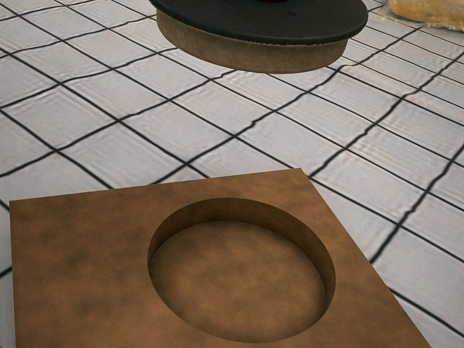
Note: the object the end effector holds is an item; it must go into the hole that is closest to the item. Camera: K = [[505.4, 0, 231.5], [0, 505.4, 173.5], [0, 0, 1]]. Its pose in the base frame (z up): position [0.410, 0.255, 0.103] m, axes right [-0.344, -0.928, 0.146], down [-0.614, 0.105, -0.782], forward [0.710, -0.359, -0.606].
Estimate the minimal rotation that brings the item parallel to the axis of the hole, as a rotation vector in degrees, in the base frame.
[1, 0, 0]

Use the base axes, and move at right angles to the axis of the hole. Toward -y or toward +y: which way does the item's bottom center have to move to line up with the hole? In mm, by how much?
1 mm +y

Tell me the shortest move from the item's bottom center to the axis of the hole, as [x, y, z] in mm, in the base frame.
[-25.3, 0.9, 0.0]

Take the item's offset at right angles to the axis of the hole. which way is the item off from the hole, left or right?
left

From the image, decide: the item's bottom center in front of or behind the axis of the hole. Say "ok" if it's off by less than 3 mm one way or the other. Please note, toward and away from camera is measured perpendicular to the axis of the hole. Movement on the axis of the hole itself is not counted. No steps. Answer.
behind

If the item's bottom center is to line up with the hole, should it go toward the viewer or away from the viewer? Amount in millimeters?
23 mm toward

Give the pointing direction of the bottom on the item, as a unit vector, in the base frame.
[0.00, -0.02, -1.00]

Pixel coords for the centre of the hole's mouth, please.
[242, 259]

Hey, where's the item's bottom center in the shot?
[251, 30]

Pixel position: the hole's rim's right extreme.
[335, 279]

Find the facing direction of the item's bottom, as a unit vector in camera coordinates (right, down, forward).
[-0.13, 0.78, 0.62]

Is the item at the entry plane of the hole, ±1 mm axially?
no

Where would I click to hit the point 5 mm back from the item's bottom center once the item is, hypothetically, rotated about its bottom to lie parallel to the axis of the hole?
[254, 13]

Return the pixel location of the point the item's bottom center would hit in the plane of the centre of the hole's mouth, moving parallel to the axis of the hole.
[220, 208]
